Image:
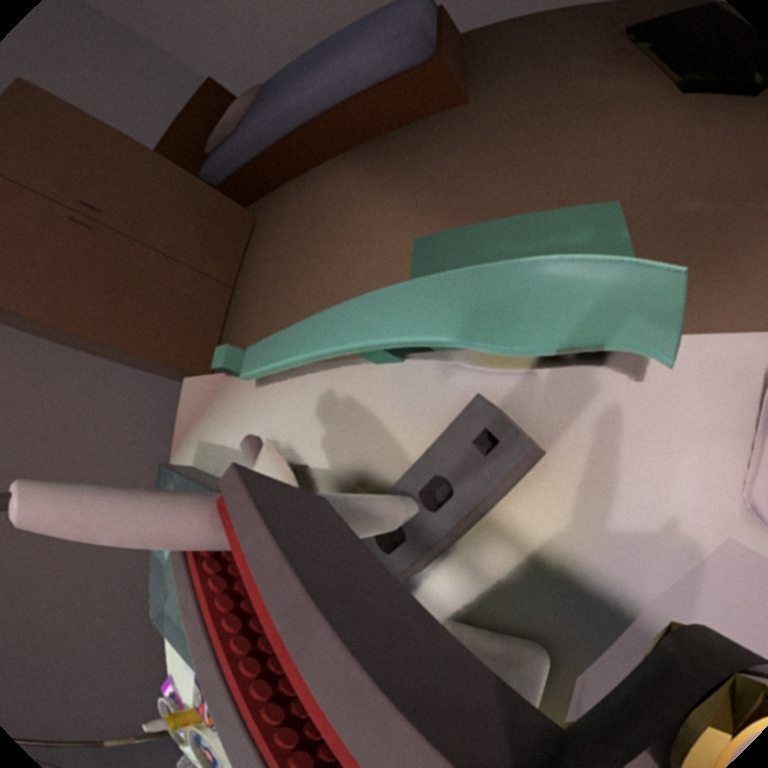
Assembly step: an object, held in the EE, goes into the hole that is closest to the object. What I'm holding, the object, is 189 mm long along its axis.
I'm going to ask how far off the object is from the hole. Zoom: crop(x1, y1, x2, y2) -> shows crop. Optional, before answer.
crop(330, 440, 500, 610)
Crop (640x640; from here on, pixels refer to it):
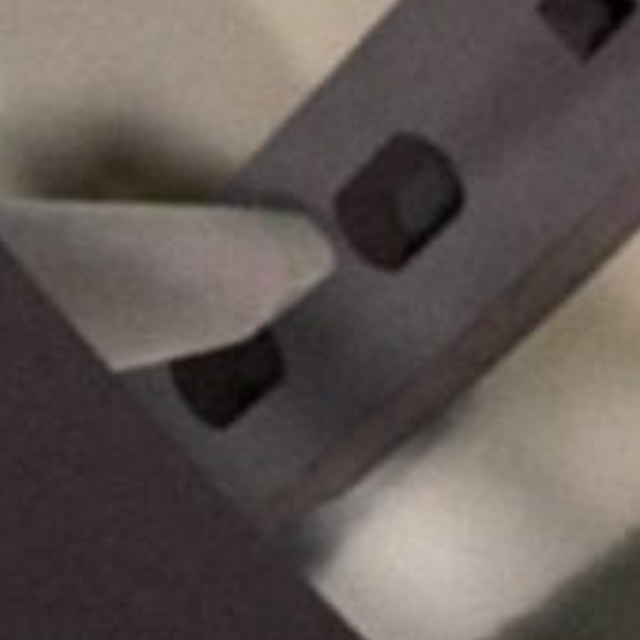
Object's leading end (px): (299, 266)
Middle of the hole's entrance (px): (397, 202)
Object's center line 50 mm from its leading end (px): (87, 290)
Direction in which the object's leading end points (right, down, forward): [0.40, 0.29, 0.87]
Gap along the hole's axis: 13 mm
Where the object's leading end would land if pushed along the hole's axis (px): (350, 260)
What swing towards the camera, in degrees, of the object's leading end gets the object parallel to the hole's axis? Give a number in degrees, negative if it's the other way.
10
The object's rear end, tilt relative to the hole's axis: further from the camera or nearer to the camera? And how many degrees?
Nearer, 10°
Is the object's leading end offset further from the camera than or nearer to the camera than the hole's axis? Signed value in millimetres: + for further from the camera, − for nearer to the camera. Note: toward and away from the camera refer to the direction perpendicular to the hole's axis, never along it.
7
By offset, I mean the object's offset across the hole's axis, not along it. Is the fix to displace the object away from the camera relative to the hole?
No
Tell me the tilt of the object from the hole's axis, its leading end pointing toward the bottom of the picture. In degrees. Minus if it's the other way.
0
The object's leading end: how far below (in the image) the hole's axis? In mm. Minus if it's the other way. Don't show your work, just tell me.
6
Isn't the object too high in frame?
No
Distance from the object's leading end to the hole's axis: 9 mm
